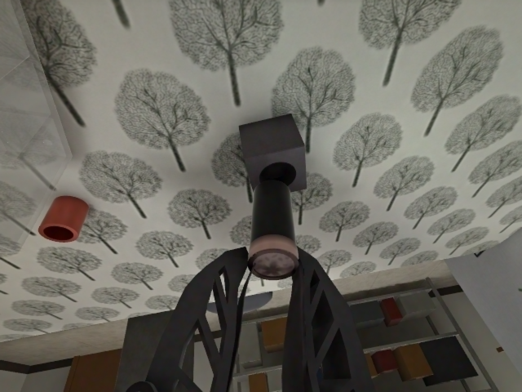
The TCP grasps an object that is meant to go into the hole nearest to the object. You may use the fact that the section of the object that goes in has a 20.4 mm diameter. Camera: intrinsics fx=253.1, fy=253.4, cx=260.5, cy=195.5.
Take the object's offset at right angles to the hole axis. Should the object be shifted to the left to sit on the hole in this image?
No
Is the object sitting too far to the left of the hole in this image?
Yes
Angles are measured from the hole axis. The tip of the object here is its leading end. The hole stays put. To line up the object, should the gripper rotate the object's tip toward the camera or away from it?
Rotate the tip 10.4° toward the camera.
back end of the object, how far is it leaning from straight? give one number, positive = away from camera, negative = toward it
-10.4°
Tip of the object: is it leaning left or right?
Right.
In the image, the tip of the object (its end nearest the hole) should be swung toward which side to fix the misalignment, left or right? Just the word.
left
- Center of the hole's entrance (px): (277, 176)
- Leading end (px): (271, 194)
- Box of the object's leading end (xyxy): [253, 179, 290, 208]
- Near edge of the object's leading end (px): (268, 180)
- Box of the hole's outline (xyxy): [259, 162, 296, 189]
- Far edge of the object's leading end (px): (275, 208)
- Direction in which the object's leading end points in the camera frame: [0.02, -0.63, 0.77]
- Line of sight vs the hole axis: 45.0°
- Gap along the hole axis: 13.6 mm
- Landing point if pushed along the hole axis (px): (267, 177)
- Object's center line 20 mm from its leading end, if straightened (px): (278, 224)
